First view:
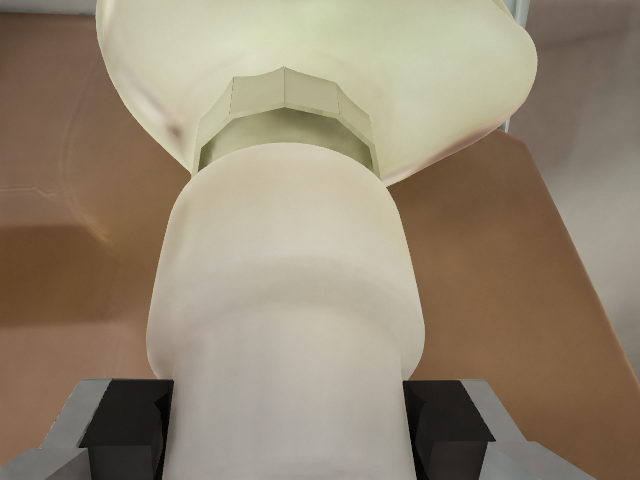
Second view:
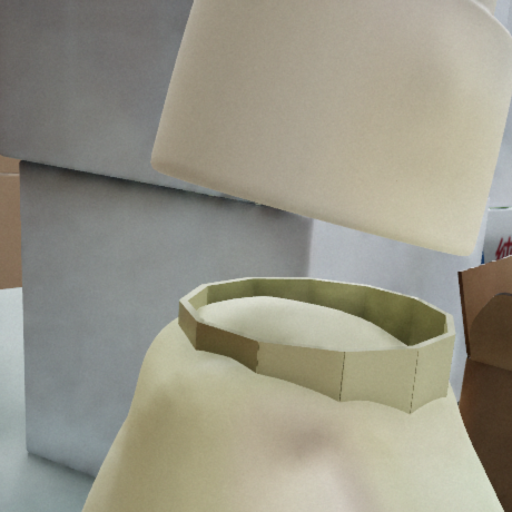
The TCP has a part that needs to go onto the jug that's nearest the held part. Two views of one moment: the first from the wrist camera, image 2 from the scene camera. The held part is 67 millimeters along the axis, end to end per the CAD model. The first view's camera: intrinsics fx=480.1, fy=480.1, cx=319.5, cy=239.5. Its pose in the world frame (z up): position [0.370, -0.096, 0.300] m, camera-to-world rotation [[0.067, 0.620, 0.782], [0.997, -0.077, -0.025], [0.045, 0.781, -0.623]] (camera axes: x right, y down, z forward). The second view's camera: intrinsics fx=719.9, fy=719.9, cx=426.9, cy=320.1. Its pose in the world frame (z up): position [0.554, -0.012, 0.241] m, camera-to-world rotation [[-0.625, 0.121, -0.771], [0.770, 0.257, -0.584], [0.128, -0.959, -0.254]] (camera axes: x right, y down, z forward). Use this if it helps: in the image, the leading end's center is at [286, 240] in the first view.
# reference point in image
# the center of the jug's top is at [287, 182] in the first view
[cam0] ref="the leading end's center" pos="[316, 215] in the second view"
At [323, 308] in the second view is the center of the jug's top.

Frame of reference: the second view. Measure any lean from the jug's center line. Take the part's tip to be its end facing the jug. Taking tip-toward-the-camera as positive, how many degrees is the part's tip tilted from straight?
6 degrees
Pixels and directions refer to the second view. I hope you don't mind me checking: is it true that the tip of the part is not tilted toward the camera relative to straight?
No
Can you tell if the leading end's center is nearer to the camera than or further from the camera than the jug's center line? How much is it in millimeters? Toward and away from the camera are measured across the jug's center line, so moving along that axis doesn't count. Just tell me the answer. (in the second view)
1.9 mm nearer
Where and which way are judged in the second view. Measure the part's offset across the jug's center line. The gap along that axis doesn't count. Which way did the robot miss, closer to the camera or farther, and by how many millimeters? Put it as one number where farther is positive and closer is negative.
-1.9 mm
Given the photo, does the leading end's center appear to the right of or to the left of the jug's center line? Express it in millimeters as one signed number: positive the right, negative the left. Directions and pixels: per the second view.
-2.8
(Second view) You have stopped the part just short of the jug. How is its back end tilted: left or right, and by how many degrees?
Right, 9°
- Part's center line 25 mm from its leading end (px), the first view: [287, 316]
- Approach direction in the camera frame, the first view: [-0.04, -0.78, 0.62]
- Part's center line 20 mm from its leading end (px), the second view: [345, 105]
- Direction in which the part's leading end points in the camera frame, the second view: [-0.27, 0.96, 0.12]
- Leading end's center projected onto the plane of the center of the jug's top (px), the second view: [308, 309]
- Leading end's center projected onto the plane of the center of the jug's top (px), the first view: [286, 191]
